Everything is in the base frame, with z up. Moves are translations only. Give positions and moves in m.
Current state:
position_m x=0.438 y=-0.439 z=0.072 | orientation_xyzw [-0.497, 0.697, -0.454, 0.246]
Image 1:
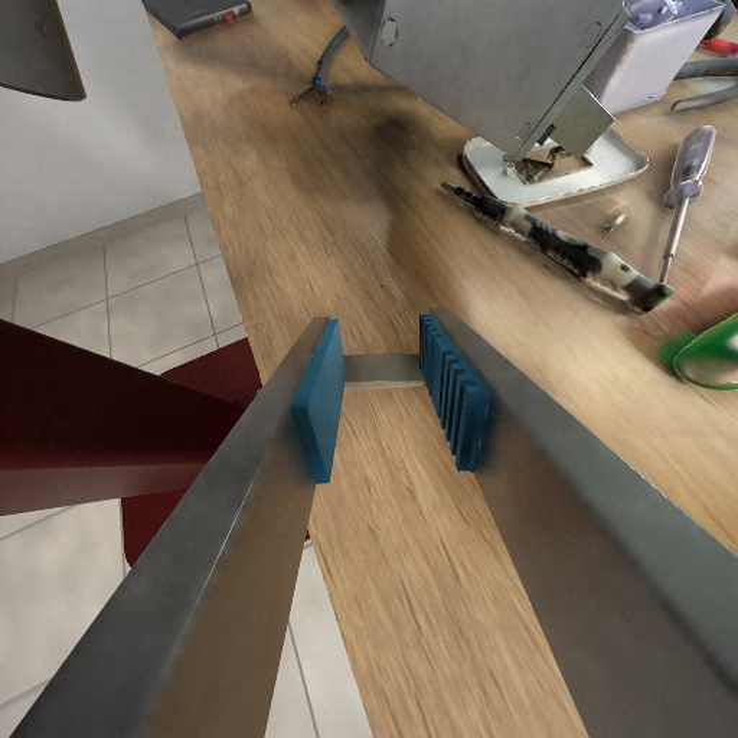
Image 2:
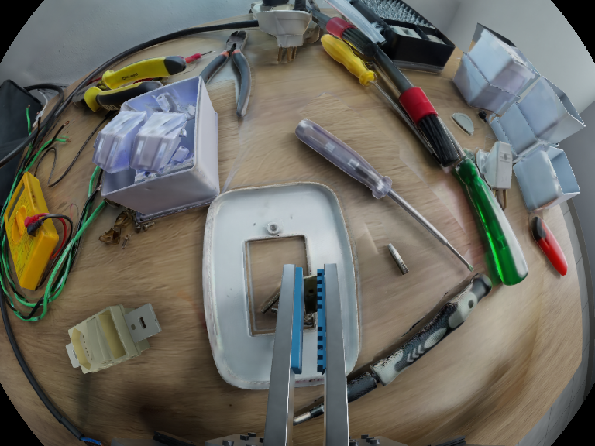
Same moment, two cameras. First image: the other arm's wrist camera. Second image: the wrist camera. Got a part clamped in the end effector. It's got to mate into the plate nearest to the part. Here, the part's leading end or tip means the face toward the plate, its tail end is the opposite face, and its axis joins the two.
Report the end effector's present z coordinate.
0.072 m
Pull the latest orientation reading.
[-0.497, 0.697, -0.454, 0.246]
